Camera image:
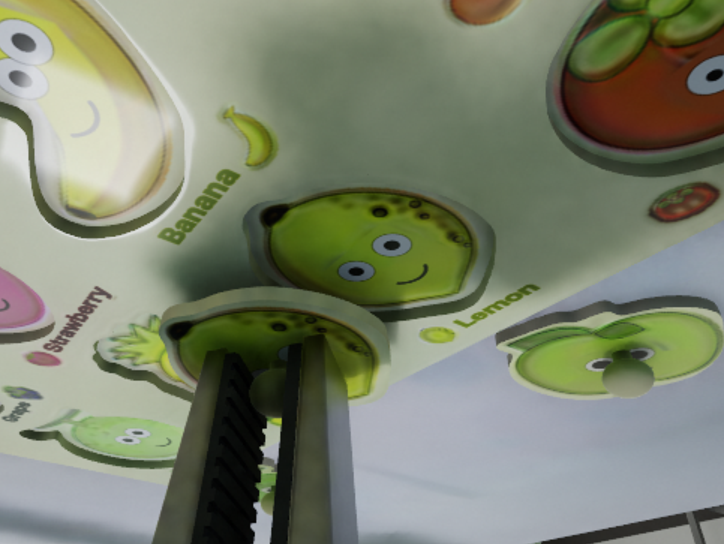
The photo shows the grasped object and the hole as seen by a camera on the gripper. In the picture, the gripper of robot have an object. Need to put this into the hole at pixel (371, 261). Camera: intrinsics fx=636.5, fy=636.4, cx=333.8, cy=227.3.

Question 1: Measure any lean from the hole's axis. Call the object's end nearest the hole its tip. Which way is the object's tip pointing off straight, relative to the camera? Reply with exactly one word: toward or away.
away
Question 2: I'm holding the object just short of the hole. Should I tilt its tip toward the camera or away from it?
Toward the camera.
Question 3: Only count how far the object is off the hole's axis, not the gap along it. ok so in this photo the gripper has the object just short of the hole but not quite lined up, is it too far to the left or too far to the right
too far to the left
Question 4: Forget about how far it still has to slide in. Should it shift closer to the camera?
Yes
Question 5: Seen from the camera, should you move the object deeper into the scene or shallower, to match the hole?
Shallower
